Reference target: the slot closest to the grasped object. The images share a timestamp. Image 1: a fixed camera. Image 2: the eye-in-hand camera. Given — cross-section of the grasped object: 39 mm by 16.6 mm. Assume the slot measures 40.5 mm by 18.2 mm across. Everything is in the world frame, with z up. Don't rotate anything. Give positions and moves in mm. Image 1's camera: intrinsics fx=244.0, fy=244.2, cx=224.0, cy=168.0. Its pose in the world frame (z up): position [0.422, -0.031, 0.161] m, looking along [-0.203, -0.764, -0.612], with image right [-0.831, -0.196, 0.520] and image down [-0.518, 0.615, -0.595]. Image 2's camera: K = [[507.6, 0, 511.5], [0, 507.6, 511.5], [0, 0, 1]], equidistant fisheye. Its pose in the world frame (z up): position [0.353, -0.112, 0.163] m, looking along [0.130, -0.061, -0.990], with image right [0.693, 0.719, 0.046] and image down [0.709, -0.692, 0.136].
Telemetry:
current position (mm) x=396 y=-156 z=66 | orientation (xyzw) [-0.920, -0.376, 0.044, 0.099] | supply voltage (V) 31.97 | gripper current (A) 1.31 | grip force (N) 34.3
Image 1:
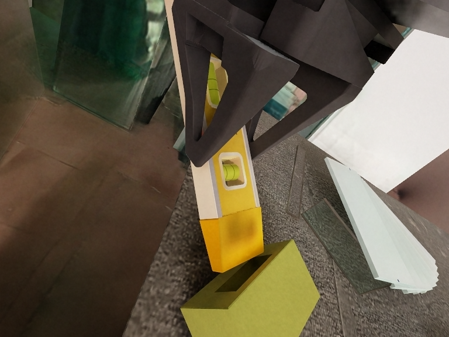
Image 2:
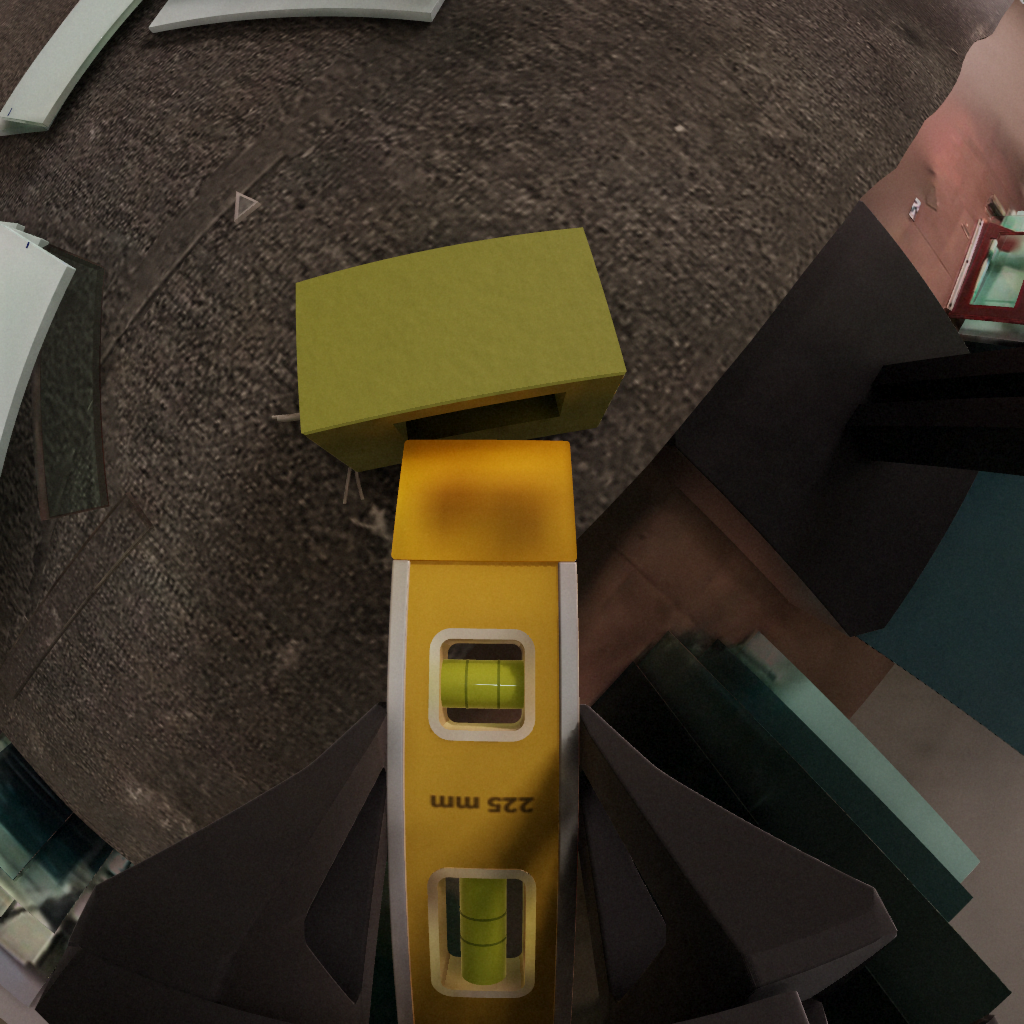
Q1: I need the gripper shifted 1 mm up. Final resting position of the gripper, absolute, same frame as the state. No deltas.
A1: x=396 y=-156 z=67

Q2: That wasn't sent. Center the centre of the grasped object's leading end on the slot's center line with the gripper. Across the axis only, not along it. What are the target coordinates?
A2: x=396 y=-156 z=66
